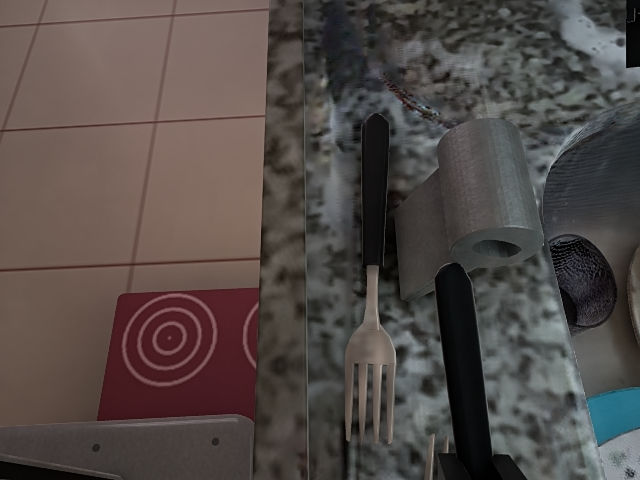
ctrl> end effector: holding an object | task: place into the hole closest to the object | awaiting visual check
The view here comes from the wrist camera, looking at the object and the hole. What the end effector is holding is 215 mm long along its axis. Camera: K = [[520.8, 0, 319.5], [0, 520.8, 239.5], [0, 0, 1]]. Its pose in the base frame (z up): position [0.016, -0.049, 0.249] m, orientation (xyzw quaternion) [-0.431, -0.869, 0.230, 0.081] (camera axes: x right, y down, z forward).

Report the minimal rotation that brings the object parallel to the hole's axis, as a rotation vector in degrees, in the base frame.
[0, 0, 0]
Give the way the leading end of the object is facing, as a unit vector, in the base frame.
[-0.79, -0.61, 0.00]
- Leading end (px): (451, 267)
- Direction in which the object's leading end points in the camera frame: [0.00, -0.88, 0.47]
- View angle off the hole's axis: 64°
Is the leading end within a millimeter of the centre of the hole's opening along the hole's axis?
No
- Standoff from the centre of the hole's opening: 7.0 mm
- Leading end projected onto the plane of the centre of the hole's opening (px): (449, 251)
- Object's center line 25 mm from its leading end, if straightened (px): (458, 326)
